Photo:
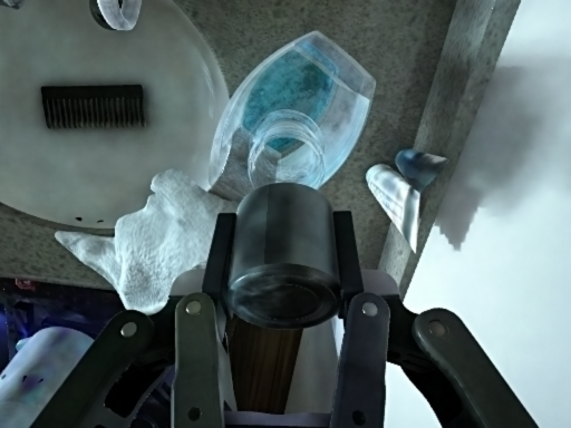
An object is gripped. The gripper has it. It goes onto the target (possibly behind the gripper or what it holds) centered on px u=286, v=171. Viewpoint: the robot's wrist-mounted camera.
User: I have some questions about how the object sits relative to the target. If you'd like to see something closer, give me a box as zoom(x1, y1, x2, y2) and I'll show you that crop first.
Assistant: zoom(170, 60, 430, 320)
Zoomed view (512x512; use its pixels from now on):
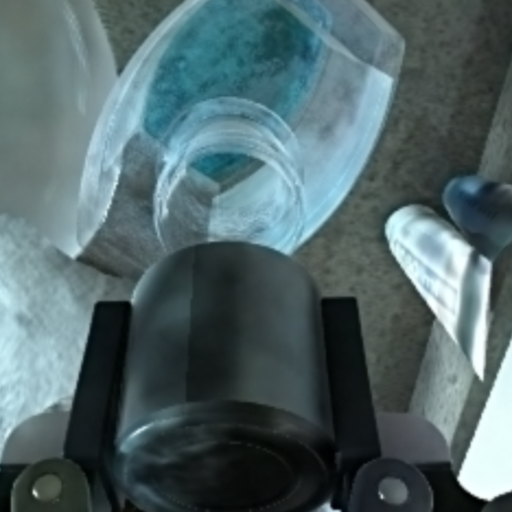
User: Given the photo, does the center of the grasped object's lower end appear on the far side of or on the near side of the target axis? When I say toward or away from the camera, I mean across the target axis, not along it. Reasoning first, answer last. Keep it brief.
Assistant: Leading end at (228, 312), target at (229, 219)
Gap along the axis ≈ 14.0 mm
Pushed straight on, it lands at (228, 286)
Its miss has a component of 67.6 px to the far side
Scale that way ≈ 3.94 px/mm
Offset = 67.6 / 3.94 = 17.2 mm
Final answer: Far side
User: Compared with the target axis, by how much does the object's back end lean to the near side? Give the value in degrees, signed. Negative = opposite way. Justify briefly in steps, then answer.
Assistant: Leading end at (228, 312)
30 mm back along its center line: (226, 425)
If it were straight, that would be at (227, 387)
The difference has a component of 43.4 px to the far side
At about 4.47 px/mm, that's 43.4 / 4.47 = 9.7 mm
Its back end leans asin(9.7 / 30) = 19° that way, so its leading end points to the near side
Final answer: -19
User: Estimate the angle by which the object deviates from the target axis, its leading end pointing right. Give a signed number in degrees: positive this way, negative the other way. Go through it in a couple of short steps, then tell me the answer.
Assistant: Leading end at (228, 312)
30 mm back along its center line: (226, 425)
If it were straight, that would be at (227, 387)
The difference has a component of 0.6 px left
At about 5.37 px/mm, that's 0.6 / 5.37 = 0.1 mm
Its back end leans asin(0.1 / 30) = 0° that way
Final answer: 0
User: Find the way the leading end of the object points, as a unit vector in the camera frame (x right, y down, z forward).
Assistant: [0.01, -0.70, 0.71]
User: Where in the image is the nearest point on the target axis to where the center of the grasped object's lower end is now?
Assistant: (229, 240)
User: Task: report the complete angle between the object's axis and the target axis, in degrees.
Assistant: 19
